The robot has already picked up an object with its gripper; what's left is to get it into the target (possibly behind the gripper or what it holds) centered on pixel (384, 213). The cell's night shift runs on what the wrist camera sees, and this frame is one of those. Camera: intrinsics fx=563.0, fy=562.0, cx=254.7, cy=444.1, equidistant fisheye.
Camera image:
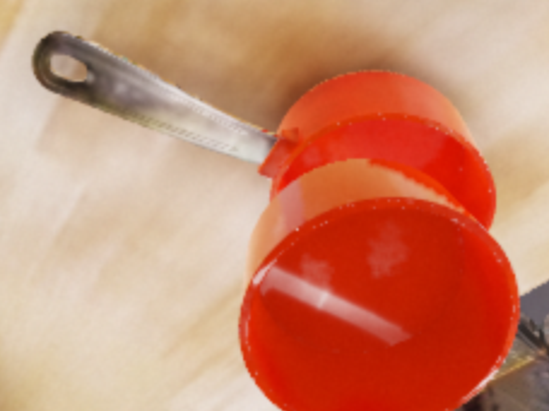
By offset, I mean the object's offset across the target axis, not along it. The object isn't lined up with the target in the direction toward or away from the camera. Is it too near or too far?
Too near
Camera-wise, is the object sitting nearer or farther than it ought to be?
nearer
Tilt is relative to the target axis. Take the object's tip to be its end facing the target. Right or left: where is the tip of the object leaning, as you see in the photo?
left
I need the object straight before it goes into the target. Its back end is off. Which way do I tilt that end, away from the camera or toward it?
Away from the camera.
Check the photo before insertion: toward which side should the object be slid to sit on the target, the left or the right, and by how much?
The right, 8.8 mm
